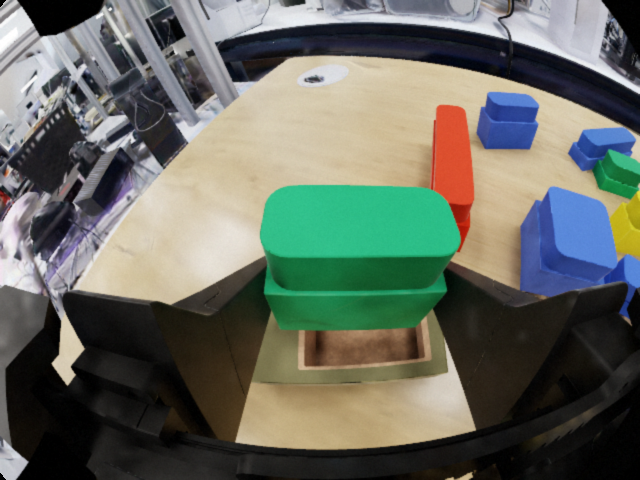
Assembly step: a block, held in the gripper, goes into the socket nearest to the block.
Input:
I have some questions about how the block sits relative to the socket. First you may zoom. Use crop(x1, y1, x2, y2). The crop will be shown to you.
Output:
crop(220, 110, 480, 370)
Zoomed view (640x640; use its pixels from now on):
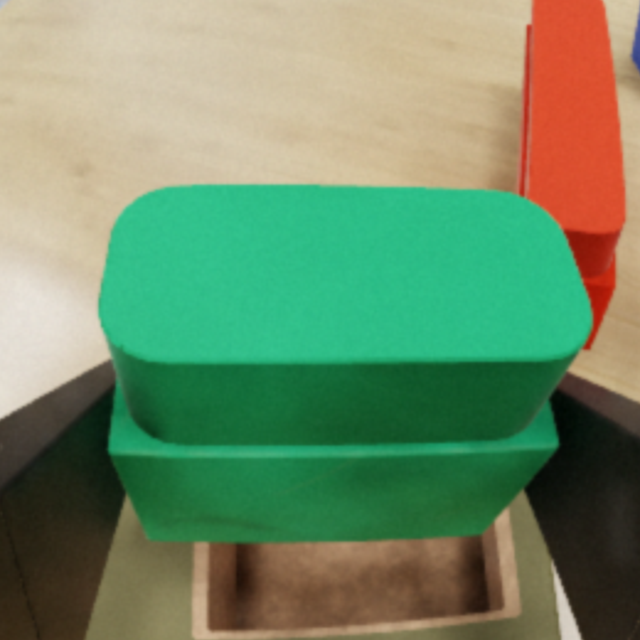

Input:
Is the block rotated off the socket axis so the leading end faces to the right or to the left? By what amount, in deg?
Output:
12.4 degrees left

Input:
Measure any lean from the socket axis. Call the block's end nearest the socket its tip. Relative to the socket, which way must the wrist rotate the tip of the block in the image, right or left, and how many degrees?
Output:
Right, 12.4 degrees

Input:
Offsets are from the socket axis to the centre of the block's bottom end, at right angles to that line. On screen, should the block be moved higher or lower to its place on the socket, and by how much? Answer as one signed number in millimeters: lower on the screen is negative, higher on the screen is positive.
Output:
-9.8 mm

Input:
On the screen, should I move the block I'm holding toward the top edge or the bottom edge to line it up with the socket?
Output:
bottom

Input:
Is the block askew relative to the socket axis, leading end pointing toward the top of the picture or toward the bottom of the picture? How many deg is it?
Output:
4.5 degrees down

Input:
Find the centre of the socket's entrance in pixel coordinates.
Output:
[350, 549]

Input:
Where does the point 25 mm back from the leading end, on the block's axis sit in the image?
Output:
[328, 400]

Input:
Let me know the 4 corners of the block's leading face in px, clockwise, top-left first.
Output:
[158, 394], [461, 393], [484, 535], [146, 541]

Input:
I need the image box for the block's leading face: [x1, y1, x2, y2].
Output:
[146, 393, 484, 541]

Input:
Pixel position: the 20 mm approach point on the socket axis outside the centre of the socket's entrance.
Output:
[342, 529]

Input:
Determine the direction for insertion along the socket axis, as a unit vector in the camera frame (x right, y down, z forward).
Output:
[0.23, 0.52, 0.82]

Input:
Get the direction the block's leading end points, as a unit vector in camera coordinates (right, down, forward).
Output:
[0.01, 0.60, 0.80]

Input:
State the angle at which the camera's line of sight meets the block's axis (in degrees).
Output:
24.7

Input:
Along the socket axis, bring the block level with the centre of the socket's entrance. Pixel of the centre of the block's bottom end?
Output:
[334, 510]

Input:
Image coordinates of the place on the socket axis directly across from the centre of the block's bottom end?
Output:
[335, 512]
